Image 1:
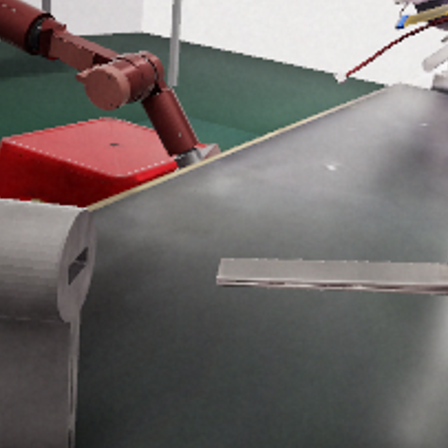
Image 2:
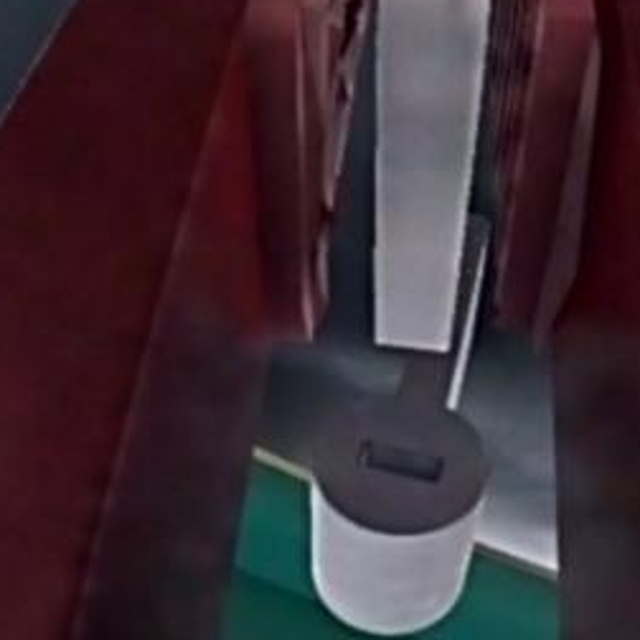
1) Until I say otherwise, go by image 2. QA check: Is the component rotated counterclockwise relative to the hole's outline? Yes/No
Yes
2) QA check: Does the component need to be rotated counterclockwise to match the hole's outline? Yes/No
No
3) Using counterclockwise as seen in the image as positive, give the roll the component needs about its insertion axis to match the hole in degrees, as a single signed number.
-8
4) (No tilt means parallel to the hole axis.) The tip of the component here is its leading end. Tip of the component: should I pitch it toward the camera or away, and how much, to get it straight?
Toward, 4°
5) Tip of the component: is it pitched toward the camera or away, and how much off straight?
Away, 4°
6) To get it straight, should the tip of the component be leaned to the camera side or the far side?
Lean it 4° to the camera side.
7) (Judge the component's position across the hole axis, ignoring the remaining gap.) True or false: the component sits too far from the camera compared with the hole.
False
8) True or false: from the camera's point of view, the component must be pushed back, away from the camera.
True
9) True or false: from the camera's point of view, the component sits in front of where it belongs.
True
